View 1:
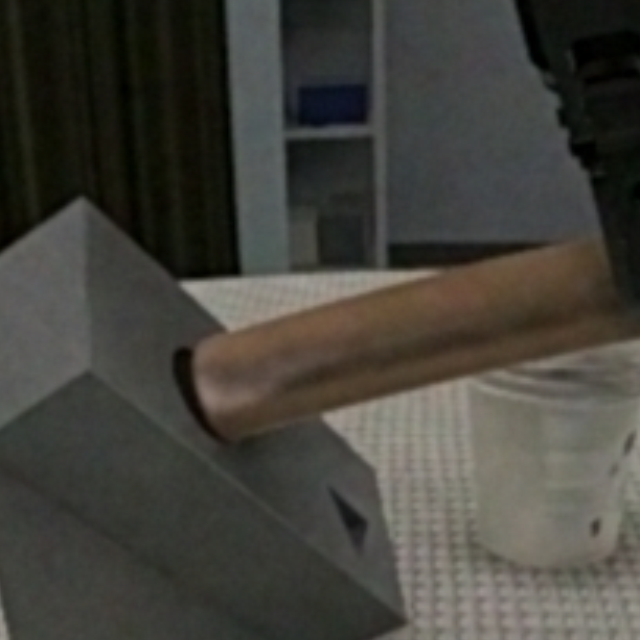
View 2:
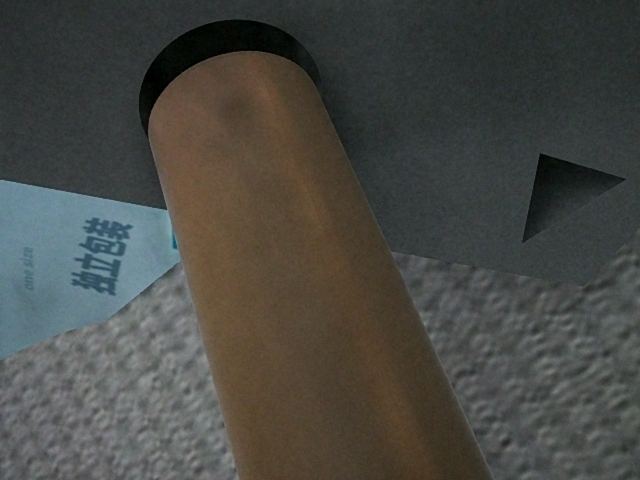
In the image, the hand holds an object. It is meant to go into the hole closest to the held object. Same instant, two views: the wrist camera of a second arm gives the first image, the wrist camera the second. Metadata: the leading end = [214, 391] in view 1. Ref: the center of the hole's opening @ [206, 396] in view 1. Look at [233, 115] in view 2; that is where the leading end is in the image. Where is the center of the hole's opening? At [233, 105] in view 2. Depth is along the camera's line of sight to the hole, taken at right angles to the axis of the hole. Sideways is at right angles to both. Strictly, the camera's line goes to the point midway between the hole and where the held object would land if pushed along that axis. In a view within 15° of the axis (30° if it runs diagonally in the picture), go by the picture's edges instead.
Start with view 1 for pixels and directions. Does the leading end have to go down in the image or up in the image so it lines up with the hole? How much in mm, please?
Down, 0.2 mm
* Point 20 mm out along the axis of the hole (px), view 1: [268, 361]
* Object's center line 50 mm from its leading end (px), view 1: [390, 340]
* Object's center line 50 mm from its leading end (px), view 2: [329, 384]
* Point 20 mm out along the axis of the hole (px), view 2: [254, 178]
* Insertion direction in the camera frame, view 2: [-0.25, -0.68, 0.69]
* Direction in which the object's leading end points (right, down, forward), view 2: [-0.31, -0.79, 0.52]
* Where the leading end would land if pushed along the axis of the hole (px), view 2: [230, 105]
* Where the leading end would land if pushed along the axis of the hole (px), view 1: [205, 396]
